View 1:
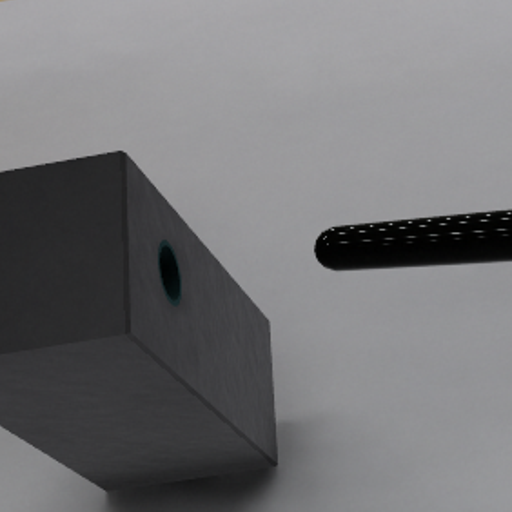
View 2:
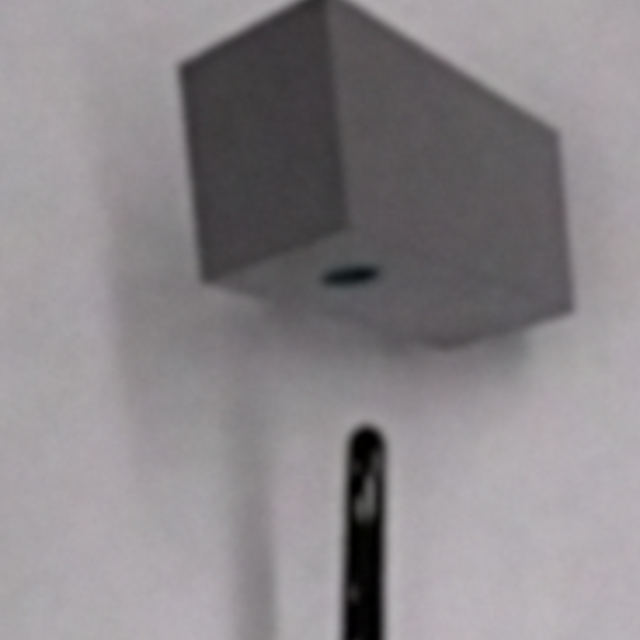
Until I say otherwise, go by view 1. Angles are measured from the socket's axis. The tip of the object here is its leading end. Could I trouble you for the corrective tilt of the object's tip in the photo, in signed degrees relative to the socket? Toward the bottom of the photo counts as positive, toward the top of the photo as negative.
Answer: +5°
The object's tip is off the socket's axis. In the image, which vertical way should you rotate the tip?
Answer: Down
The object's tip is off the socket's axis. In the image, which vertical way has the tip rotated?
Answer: Up
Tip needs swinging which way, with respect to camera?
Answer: Toward the camera.
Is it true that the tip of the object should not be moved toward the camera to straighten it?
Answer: No
